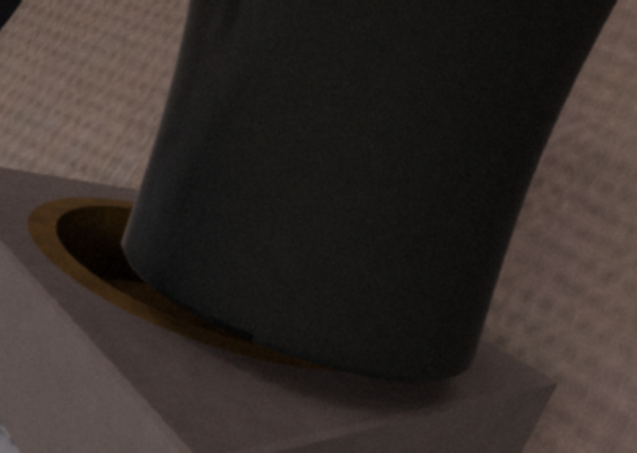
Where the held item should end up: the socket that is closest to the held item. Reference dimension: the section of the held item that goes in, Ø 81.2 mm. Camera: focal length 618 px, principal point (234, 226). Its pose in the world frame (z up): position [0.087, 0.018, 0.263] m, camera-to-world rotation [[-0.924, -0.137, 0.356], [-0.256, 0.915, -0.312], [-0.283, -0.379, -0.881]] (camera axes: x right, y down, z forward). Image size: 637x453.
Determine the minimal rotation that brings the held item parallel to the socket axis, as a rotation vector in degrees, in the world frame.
[-1, -1, -3]

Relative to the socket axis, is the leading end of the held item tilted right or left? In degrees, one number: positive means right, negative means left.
3

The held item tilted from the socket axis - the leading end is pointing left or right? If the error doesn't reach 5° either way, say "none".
none

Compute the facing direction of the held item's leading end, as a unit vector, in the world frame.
[0.21, 0.88, -0.43]

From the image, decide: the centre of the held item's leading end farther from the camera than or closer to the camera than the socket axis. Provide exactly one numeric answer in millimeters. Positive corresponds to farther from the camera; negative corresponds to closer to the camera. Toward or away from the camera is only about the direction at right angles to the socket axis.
-13

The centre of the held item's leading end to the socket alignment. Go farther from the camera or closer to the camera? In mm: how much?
Farther, 13 mm

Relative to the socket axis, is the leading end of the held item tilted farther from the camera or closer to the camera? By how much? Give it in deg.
Closer, 2°

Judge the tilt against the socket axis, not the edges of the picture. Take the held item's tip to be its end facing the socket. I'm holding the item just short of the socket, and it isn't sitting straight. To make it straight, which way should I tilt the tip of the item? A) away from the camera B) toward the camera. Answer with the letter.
A

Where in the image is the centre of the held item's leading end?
(292, 296)

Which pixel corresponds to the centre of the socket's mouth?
(218, 268)

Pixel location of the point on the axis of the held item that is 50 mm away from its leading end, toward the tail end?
(364, 83)

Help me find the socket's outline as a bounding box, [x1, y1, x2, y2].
[57, 206, 370, 353]

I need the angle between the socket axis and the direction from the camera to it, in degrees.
73°

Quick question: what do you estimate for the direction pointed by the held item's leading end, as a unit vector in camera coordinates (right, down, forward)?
[-0.30, 0.94, 0.18]

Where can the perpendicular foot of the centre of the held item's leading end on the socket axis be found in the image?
(223, 253)
